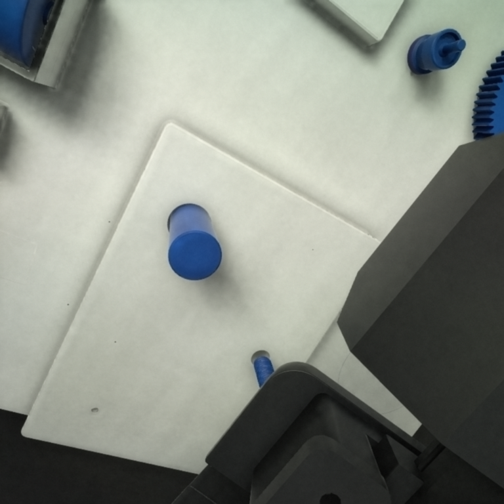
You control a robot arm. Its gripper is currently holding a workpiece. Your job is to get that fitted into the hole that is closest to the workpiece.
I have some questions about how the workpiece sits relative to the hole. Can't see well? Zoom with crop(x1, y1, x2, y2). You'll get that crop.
crop(210, 300, 310, 400)
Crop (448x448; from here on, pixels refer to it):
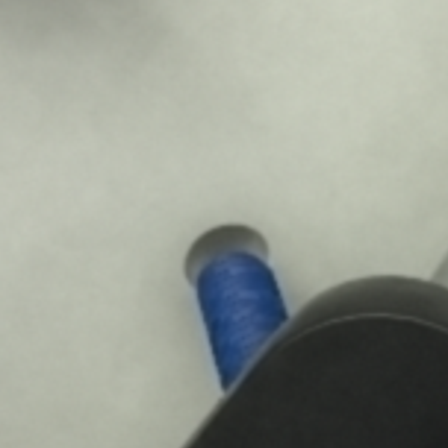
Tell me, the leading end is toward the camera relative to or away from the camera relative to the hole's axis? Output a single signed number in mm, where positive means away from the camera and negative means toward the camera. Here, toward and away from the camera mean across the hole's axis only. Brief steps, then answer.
Leading end at x=234, y=283, hole at x=227, y=262
Gap along the axis ≈ 3.0 mm
Pushed straight in, it lands at x=228, y=265
Its miss has a component of 3.7 px away from the camera
Scale that way ≈ 7.63 px/mm
Offset = 3.7 / 7.63 = 0.5 mm
=> 0.5
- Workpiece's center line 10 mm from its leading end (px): x=255, y=346
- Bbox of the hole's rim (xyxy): [185, 226, 268, 297]
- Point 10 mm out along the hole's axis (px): x=249, y=324
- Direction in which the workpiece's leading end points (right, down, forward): [-0.18, -0.32, 0.93]
